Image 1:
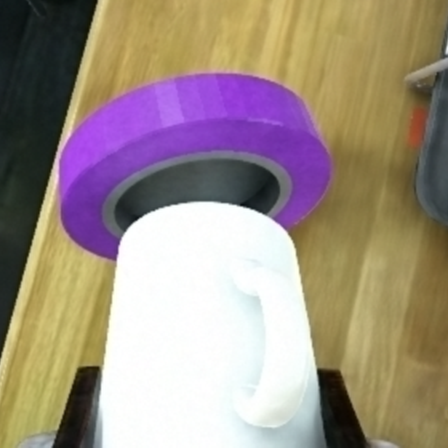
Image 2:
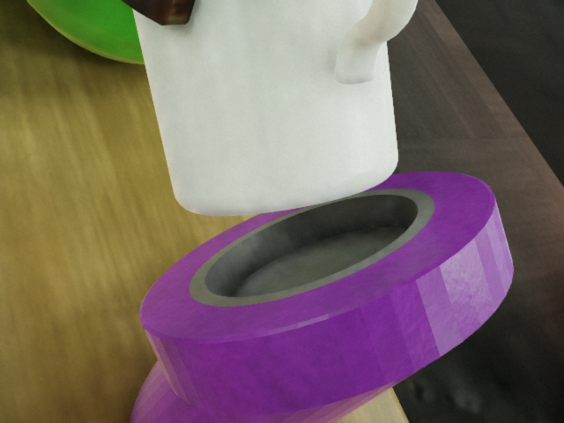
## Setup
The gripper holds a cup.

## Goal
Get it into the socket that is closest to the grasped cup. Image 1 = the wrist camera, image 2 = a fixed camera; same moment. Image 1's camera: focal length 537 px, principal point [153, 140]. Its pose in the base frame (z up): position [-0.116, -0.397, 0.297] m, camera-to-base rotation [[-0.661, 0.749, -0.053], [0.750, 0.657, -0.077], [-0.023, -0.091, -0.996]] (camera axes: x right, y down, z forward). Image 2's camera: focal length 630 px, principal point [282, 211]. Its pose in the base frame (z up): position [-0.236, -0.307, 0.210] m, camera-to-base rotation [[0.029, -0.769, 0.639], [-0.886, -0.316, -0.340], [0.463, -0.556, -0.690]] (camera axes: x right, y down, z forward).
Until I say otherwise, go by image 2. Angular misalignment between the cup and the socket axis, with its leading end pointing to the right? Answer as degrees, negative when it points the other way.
-11
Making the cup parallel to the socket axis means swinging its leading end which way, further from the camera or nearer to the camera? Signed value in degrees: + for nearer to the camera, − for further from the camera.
-4
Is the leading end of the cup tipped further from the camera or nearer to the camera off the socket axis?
nearer
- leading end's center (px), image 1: [206, 242]
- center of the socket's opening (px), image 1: [197, 206]
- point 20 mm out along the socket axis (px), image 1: [208, 250]
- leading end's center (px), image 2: [289, 193]
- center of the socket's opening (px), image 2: [309, 240]
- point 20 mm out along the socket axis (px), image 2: [287, 180]
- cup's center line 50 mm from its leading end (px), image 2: [261, 23]
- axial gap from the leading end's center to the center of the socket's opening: 0.0160 m
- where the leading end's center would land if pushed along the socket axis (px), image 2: [306, 240]
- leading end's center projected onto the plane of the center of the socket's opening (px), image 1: [198, 207]
